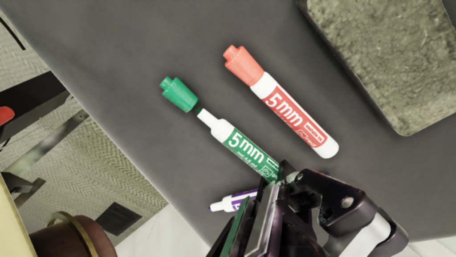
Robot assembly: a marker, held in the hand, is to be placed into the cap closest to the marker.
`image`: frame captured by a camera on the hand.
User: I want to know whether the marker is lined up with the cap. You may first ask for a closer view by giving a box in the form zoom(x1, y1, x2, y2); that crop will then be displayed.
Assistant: zoom(150, 70, 250, 170)
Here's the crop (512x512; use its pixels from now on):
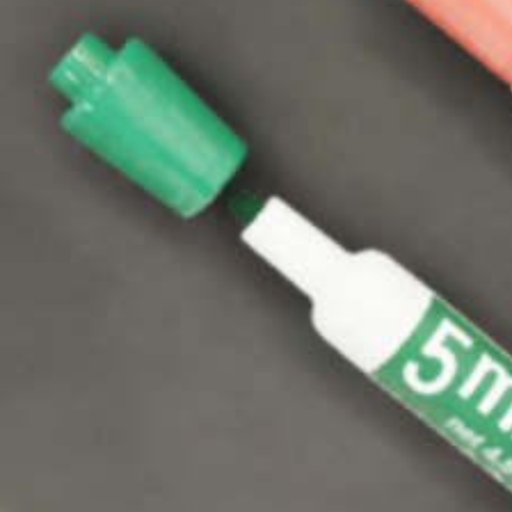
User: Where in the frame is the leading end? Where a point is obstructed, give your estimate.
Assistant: [231, 195]
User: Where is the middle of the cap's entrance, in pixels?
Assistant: [216, 182]
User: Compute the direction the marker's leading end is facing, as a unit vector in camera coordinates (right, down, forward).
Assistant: [-0.76, -0.63, -0.19]
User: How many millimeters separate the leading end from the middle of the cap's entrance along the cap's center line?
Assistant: 2.6 mm
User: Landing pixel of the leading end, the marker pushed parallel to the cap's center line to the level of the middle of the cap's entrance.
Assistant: [219, 184]
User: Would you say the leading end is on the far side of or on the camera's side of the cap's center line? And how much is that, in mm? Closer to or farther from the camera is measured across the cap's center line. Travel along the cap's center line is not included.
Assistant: Unclear from this view: somewhere between 6.0 mm to the camera's side and 4.0 mm to the far side. I'd look again from closer, or from another side.
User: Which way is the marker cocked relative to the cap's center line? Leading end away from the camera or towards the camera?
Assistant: Away
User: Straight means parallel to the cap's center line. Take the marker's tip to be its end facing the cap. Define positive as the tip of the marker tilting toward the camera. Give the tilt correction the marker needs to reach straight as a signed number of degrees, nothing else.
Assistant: 9
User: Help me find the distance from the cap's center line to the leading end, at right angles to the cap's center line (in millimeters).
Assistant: 3.3 mm
